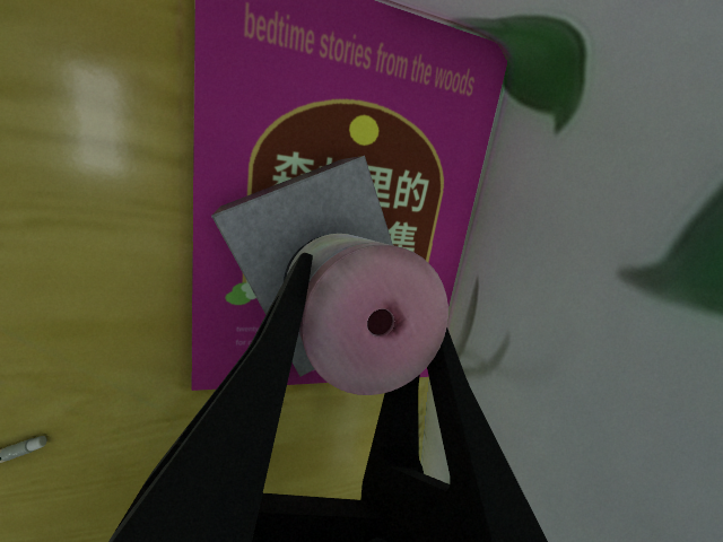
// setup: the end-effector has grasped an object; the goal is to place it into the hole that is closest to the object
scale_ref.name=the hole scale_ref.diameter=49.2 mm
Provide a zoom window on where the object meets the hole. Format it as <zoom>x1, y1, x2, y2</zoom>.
<zoom>210, 140, 440, 370</zoom>
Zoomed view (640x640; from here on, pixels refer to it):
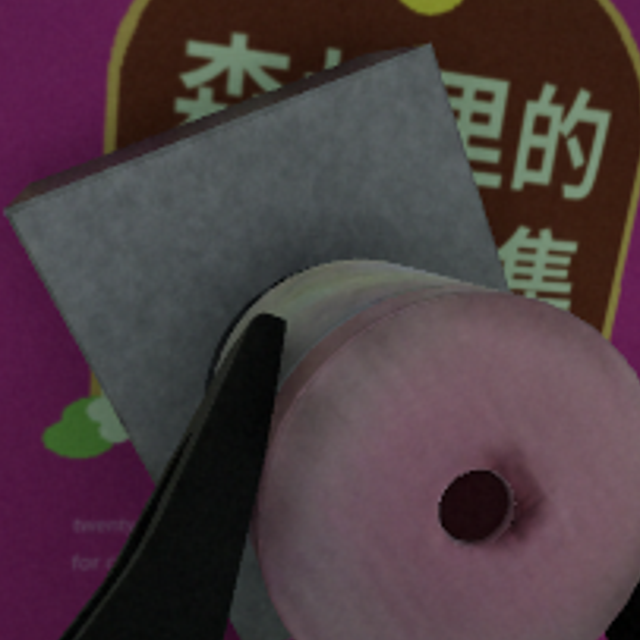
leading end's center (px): (357, 404)
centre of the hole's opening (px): (342, 394)
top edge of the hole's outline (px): (338, 262)
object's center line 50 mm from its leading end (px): (460, 494)
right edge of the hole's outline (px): (467, 381)
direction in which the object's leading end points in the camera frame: [-0.30, -0.16, 0.94]
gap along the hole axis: 14 mm
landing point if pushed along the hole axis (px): (338, 379)
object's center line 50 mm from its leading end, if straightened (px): (466, 545)

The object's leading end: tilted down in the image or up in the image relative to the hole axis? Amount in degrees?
down, 7 degrees

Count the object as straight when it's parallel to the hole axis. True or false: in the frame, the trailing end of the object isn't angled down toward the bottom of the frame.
True

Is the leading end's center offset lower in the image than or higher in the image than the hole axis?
higher

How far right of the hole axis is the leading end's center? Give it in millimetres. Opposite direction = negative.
-1
